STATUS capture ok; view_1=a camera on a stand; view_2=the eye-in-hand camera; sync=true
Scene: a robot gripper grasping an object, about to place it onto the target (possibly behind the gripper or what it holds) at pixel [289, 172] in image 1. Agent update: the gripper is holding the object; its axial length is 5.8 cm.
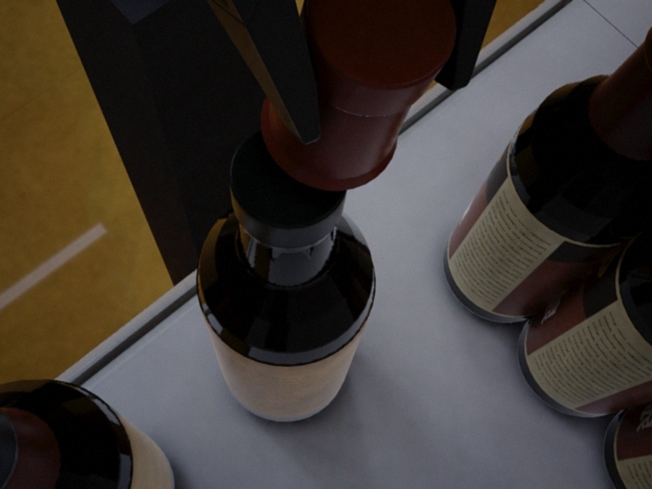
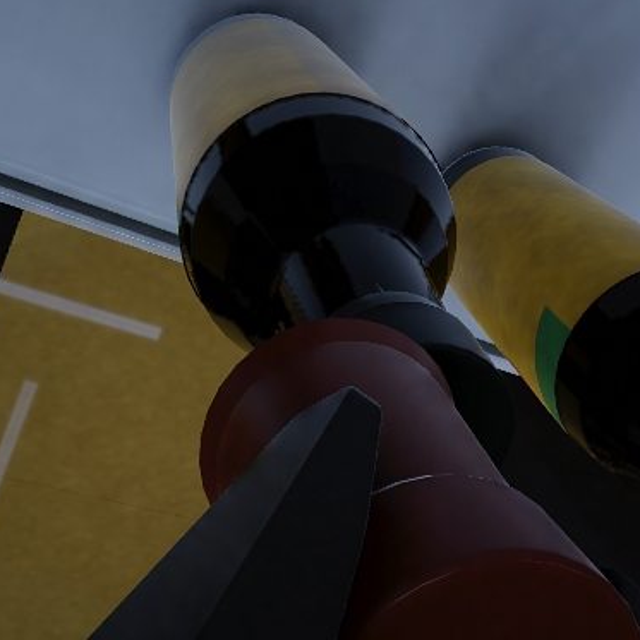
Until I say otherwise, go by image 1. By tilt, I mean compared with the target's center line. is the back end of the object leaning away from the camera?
no

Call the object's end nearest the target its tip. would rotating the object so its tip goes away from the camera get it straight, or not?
no

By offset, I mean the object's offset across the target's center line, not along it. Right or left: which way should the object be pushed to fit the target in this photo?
It should be pushed to the left.

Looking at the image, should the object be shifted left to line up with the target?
Yes

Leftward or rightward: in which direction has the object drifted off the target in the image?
Rightward

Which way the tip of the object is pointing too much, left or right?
It points too much to the left.

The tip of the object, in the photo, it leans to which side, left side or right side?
left

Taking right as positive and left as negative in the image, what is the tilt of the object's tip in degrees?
-8°

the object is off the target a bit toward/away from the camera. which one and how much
away, 12 mm

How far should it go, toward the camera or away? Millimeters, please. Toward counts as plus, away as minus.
+12 mm

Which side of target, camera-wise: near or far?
Far.
